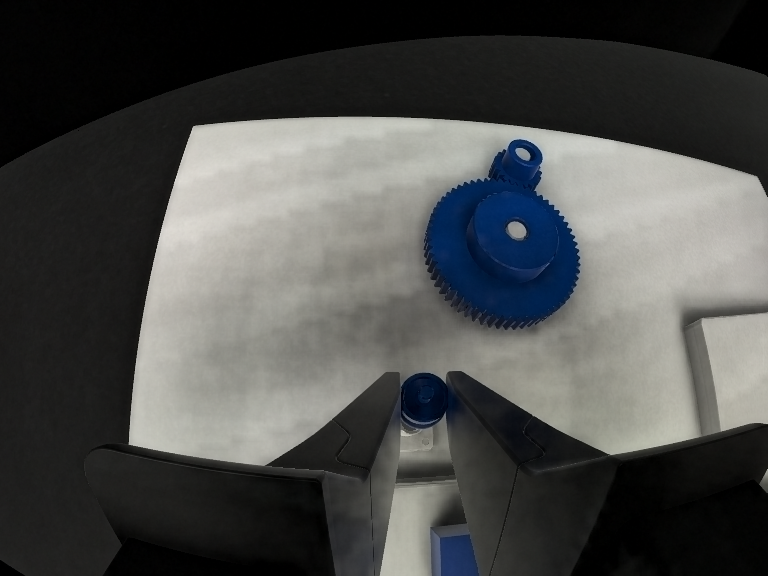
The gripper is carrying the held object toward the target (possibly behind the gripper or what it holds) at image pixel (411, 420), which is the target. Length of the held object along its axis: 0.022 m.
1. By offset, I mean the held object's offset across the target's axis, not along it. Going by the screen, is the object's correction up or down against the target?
The correction is down on the screen.

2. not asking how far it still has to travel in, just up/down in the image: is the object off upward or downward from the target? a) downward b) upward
b

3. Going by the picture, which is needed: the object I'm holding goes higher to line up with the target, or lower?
lower

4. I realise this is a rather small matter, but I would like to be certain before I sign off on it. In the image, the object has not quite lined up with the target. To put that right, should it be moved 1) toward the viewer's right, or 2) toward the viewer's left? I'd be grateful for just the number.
2

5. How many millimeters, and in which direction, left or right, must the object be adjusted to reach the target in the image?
2 mm, left

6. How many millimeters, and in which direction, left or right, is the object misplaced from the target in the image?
2 mm, right

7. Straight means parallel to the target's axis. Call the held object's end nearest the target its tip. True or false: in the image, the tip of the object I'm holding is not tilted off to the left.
True

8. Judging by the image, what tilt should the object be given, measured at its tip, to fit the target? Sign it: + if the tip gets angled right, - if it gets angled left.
-5°

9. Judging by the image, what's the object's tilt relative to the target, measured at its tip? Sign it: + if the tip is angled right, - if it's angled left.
5°

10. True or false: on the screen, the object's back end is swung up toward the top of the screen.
True
